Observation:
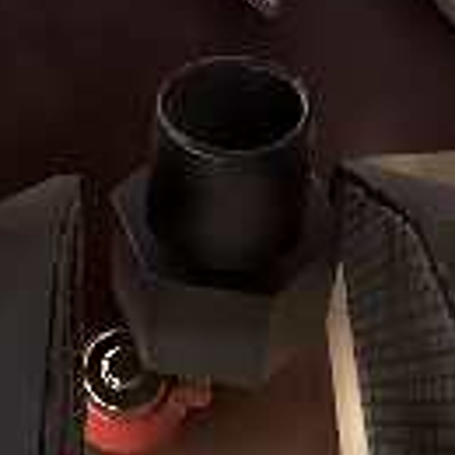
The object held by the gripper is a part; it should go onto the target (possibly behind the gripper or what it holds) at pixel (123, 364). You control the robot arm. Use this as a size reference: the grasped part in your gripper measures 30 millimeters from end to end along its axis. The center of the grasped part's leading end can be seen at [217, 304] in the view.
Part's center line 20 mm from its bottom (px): [228, 180]
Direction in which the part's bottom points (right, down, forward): [0.04, 0.64, 0.77]
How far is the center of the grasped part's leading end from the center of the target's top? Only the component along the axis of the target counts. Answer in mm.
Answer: Can't tell exactly when looking along the axis: roughly 5 to 18 mm. A look from the side would help.
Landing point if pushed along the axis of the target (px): [211, 322]
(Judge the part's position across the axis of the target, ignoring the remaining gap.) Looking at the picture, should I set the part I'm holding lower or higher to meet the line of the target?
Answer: lower
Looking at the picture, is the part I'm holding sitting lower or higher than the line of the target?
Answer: higher
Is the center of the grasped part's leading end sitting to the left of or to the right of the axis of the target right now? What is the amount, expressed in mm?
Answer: Right, 11.0 mm
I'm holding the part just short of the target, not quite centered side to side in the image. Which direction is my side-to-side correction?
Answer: Leftward.
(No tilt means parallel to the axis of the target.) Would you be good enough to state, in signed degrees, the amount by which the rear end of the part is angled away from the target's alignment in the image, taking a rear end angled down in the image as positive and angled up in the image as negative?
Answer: -26°
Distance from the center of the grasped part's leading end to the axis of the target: 12.2 mm
